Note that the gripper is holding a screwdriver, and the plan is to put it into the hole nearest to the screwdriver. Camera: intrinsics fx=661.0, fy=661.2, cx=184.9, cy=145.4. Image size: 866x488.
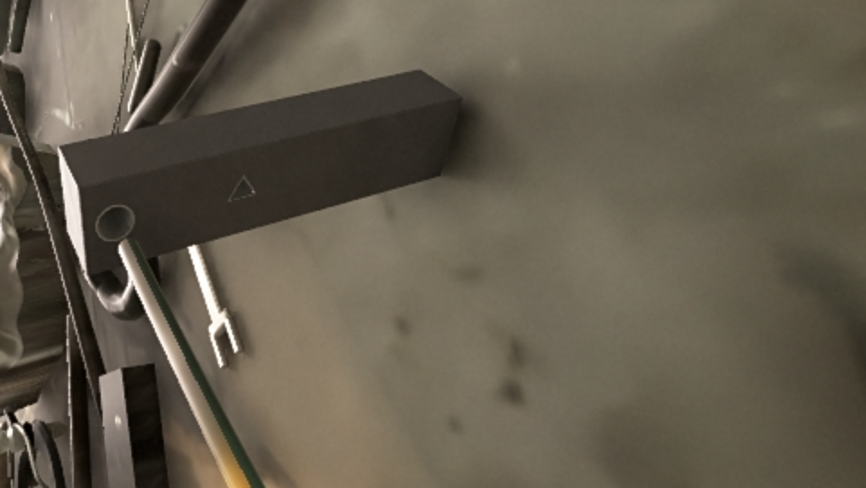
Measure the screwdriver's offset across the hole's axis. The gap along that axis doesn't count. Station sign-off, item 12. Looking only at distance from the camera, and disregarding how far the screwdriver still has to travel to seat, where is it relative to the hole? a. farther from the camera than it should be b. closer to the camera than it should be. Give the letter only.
b
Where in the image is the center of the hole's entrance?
(115, 223)
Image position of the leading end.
(127, 245)
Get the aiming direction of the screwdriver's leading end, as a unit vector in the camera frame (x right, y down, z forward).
[-0.40, -0.51, 0.76]
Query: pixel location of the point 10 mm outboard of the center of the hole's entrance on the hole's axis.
(130, 253)
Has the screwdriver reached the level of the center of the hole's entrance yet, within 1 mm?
no
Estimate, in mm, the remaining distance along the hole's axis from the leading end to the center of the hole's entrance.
12 mm
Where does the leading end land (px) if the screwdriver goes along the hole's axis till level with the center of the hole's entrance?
(108, 209)
